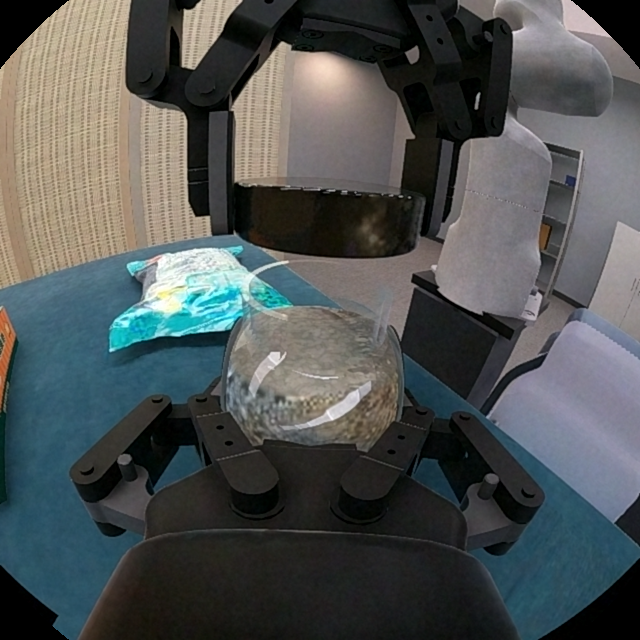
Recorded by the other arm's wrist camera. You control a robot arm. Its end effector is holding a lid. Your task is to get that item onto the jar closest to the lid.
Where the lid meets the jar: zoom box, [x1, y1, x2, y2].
[210, 120, 480, 390]
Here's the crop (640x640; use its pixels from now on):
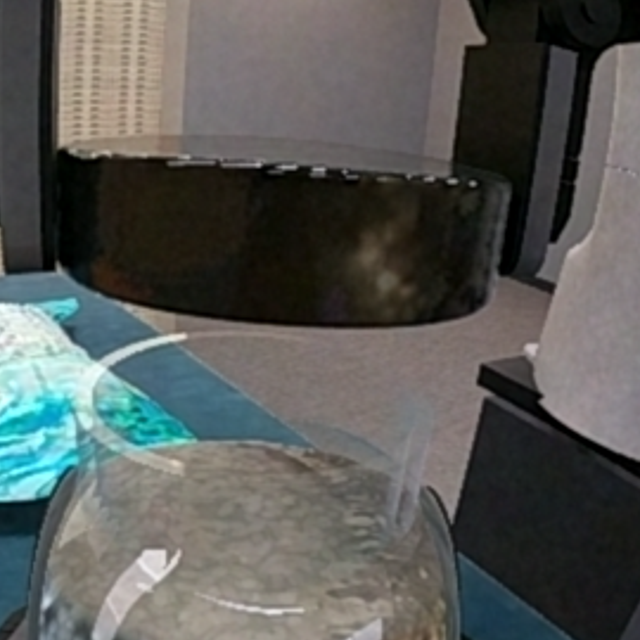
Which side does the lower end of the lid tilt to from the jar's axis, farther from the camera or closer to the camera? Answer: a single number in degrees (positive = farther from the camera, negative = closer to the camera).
0
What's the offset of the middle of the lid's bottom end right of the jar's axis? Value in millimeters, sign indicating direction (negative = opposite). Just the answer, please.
2.1
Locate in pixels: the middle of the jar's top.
[254, 389]
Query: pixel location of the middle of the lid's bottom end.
[278, 260]
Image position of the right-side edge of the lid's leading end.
[485, 282]
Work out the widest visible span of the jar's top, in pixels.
358 px
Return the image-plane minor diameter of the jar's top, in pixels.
154 px
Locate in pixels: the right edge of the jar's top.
[432, 404]
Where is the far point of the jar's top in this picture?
[260, 330]
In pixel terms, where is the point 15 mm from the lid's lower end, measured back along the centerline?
[285, 162]
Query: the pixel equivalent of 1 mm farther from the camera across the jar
2.4
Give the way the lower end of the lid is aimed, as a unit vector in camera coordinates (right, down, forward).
[-0.06, 0.85, 0.52]
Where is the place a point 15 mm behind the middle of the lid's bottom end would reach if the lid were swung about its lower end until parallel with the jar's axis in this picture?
[285, 162]
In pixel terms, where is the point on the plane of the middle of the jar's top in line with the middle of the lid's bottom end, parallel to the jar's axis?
[267, 395]
